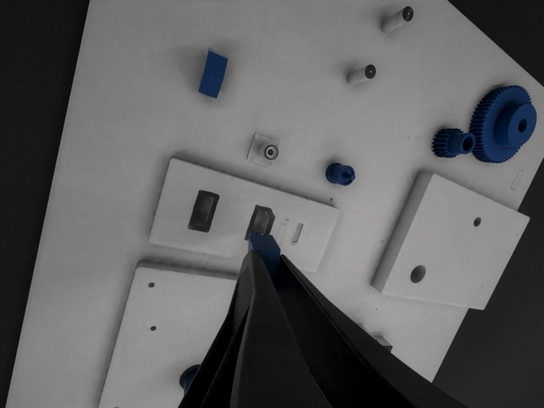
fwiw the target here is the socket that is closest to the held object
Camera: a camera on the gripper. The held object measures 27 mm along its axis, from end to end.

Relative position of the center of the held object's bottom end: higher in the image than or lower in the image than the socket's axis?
lower
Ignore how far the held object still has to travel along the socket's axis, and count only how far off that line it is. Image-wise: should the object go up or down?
Up
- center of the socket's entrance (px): [260, 224]
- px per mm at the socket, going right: 1.5
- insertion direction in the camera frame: [-0.32, -0.24, 0.92]
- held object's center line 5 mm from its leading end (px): [257, 250]
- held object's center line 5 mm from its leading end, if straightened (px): [258, 249]
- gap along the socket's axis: 23 mm
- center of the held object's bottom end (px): [255, 246]
